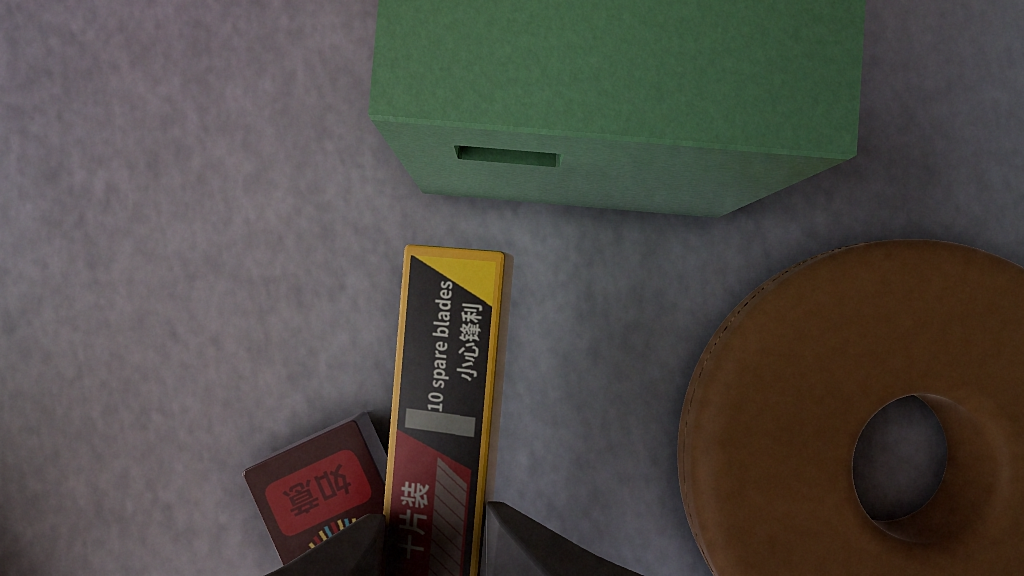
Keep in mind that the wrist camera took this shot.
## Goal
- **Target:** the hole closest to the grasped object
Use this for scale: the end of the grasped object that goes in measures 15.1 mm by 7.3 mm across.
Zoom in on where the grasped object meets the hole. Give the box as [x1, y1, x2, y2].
[140, 0, 700, 560]
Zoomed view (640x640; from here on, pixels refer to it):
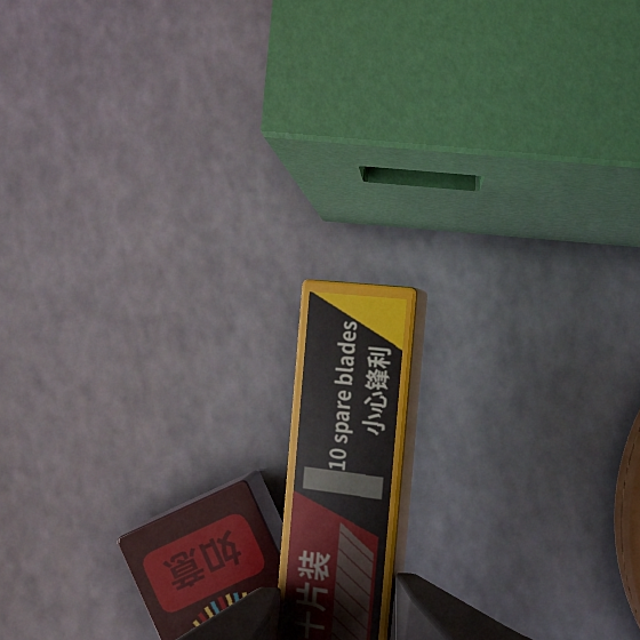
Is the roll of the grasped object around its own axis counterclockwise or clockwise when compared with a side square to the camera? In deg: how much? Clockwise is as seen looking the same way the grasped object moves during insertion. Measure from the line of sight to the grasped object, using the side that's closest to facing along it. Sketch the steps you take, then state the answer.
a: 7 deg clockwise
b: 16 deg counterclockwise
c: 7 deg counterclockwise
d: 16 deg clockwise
Across its leading end, its midline runs from (311,280) to (423,288)
Square to the camera, that would run from (307,279) to (424,289)
So it's rolled about 16° counterclockwise
Answer: b
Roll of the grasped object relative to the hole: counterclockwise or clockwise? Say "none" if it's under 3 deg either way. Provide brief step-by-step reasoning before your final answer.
Across its leading end, its midline runs from (311,280) to (423,288)
Matched to the hole, that would run from (308,279) to (424,289)
So it's rolled about 11° counterclockwise
Answer: counterclockwise
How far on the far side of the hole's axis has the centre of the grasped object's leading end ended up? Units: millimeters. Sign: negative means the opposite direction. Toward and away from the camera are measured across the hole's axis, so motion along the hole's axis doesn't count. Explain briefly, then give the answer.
Leading end at (366,284), hole at (421,179)
Gap along the axis ≈ 14.5 mm
Pushed straight in, it lands at (375,174)
Its miss has a component of 0.6 px closer to the camera
Scale that way ≈ 1.94 px/mm
Offset = 0.6 / 1.94 = 0.3 mm
Answer: -0.3
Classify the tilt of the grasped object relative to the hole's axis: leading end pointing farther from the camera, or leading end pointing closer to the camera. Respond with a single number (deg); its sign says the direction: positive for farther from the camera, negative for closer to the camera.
-4
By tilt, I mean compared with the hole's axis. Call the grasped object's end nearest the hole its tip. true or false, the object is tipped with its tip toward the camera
true
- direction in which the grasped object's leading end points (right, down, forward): [0.08, -1.00, -0.02]
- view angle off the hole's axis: 76 deg
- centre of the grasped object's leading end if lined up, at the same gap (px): (412,288)
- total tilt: 4 deg
